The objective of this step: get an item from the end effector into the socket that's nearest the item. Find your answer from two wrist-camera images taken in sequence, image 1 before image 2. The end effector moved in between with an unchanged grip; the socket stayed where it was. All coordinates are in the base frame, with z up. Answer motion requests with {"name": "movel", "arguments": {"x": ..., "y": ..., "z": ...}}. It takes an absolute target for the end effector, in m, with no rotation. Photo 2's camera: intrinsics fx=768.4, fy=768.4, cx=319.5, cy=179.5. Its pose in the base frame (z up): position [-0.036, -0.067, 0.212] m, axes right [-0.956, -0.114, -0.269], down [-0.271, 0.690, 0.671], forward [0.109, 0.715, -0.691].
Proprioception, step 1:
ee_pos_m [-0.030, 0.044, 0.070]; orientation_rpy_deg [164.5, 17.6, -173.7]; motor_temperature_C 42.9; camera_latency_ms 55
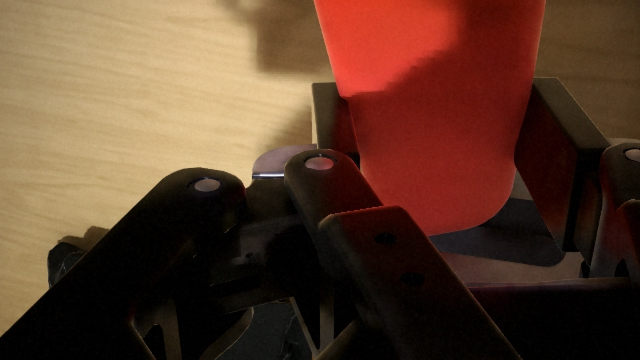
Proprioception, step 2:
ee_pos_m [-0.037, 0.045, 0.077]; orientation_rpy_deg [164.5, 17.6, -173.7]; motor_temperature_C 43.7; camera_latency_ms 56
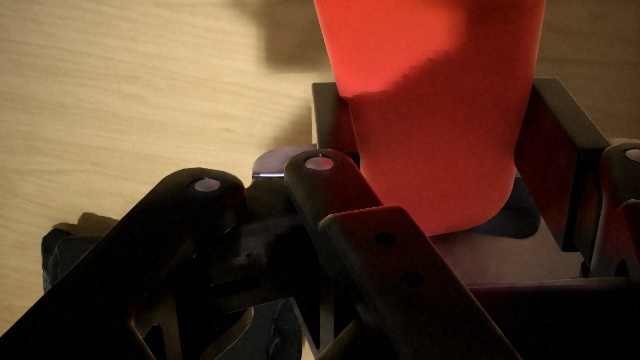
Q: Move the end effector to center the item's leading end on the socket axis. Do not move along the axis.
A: {"name": "movel", "arguments": {"x": -0.044, "y": 0.042, "z": 0.071}}
